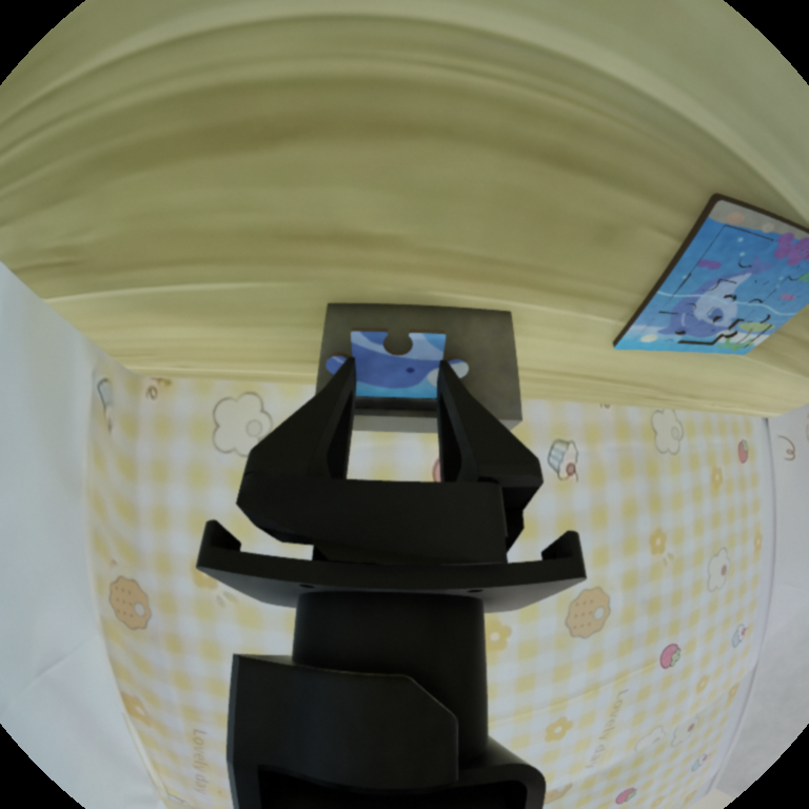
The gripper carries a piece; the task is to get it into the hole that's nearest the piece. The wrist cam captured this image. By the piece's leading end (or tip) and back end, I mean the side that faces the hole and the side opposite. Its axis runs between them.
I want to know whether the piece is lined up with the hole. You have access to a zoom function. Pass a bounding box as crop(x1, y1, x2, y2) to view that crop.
crop(220, 220, 520, 520)
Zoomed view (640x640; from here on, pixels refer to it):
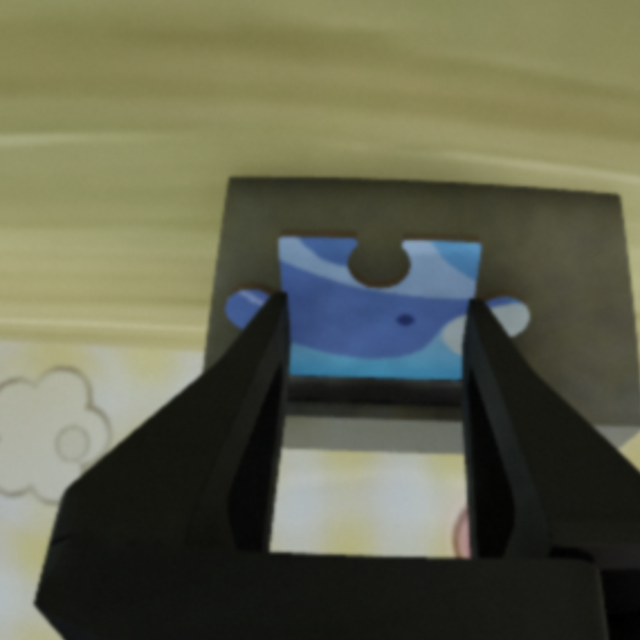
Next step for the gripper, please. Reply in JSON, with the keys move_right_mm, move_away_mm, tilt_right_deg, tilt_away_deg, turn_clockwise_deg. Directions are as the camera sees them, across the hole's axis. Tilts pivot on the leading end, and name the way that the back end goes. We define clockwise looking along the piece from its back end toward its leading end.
{"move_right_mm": 3.6, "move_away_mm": -1.7, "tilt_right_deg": 1, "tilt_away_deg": -23, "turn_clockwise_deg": 0}
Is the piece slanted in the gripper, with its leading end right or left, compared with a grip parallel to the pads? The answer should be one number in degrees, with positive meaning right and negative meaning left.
0
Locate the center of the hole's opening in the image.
(389, 391)
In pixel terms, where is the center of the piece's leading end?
(375, 373)
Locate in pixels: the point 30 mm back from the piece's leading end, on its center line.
(378, 272)
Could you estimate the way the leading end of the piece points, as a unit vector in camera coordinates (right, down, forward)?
[-0.04, 0.67, 0.75]
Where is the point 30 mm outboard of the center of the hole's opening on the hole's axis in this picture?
(393, 345)
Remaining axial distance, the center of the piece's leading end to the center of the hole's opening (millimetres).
7.8 mm
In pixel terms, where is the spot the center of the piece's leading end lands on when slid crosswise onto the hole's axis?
(390, 381)
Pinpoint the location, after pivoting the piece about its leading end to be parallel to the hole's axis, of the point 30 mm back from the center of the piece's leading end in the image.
(377, 321)
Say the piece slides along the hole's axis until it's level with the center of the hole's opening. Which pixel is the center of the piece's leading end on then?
(375, 384)
